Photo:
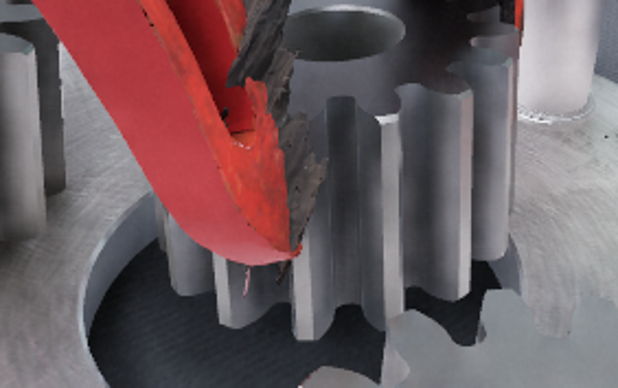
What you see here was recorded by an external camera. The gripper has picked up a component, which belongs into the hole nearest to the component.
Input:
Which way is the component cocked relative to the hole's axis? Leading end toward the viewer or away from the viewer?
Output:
Toward
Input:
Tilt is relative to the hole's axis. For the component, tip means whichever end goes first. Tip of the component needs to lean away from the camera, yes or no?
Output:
Yes
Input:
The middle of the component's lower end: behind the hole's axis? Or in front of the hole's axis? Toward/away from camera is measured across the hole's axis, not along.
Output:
Behind
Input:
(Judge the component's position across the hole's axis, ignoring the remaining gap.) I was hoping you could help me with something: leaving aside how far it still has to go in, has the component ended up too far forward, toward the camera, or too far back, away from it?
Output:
back
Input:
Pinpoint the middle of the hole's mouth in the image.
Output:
(315, 266)
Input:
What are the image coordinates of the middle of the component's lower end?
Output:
(343, 217)
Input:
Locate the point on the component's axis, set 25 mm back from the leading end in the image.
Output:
(336, 33)
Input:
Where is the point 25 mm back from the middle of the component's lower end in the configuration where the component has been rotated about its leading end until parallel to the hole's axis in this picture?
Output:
(359, 41)
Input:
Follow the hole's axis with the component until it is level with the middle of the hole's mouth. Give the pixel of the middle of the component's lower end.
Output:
(341, 242)
